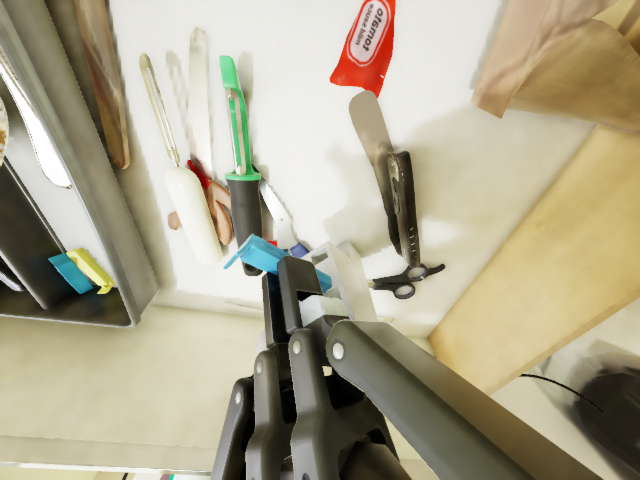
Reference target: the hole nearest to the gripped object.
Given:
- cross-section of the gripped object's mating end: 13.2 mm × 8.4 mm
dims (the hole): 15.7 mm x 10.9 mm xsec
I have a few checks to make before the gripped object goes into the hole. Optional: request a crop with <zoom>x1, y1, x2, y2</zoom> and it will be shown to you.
<zoom>240, 220, 390, 370</zoom>
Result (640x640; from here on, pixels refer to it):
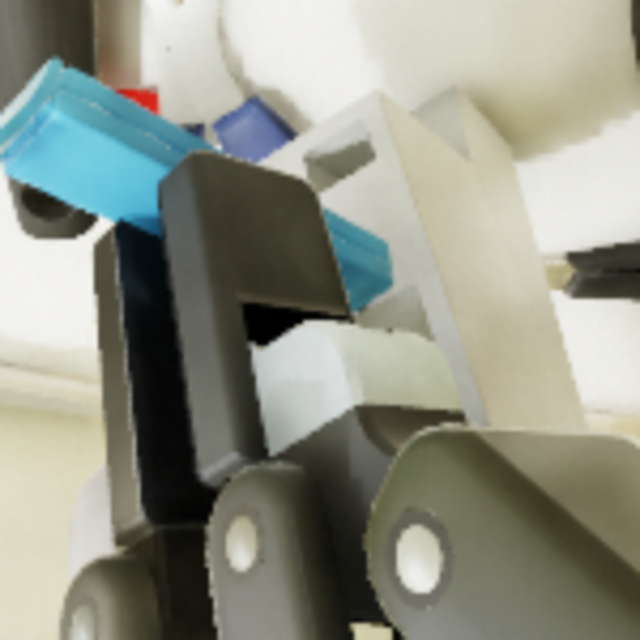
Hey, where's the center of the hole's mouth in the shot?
[387, 331]
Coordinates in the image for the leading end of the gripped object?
[363, 284]
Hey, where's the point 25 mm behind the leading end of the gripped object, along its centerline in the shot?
[231, 219]
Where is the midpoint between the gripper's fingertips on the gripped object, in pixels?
[205, 207]
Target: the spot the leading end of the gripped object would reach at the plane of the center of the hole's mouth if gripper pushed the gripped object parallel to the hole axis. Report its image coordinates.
[420, 312]
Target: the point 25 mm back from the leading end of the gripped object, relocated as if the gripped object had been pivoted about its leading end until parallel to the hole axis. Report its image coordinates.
[257, 233]
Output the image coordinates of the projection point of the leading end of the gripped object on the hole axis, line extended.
[327, 305]
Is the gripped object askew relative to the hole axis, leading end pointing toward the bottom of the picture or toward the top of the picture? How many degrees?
0.8° down
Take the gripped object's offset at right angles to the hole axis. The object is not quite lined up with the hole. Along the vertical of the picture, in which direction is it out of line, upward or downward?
Upward
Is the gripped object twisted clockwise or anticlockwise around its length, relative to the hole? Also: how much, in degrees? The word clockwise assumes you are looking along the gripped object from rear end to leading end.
0.9° clockwise
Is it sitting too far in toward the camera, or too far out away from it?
Too far in toward the camera
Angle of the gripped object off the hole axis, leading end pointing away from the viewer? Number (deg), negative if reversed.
-15.3
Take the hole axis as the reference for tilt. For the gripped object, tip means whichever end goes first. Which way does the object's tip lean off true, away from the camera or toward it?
Toward
